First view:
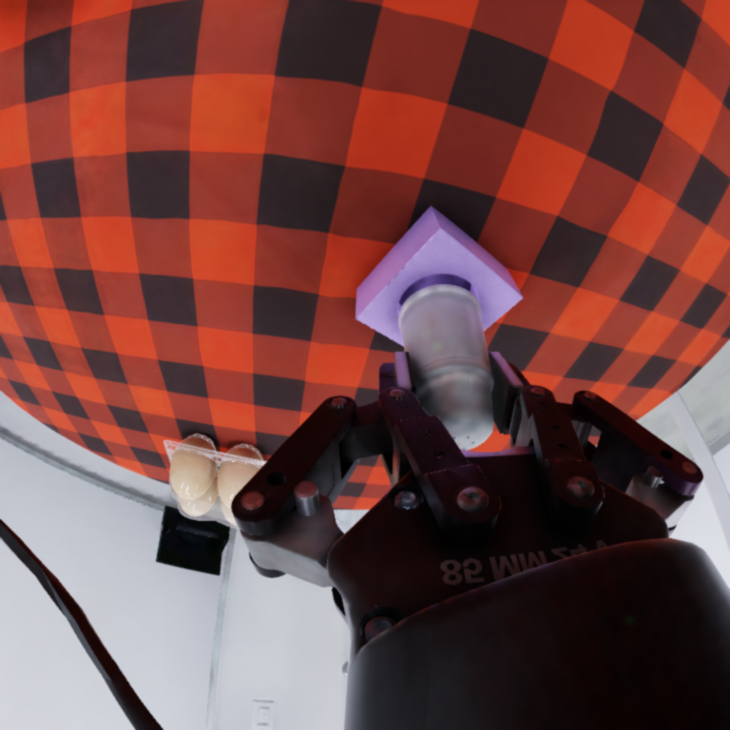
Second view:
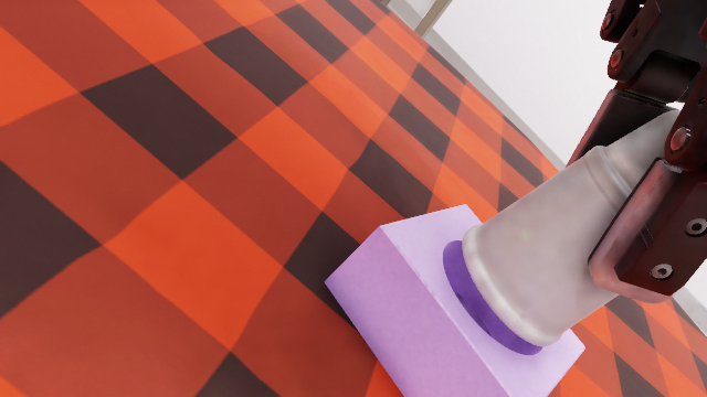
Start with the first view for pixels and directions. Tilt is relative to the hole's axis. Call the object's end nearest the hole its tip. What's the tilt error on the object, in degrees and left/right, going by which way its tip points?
2° right

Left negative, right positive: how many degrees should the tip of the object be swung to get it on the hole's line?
-2°

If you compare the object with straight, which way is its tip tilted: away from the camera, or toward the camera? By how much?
Toward the camera, 4 degrees

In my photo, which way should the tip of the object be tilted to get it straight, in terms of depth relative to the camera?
Away from the camera

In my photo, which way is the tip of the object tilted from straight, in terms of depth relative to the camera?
Toward the camera
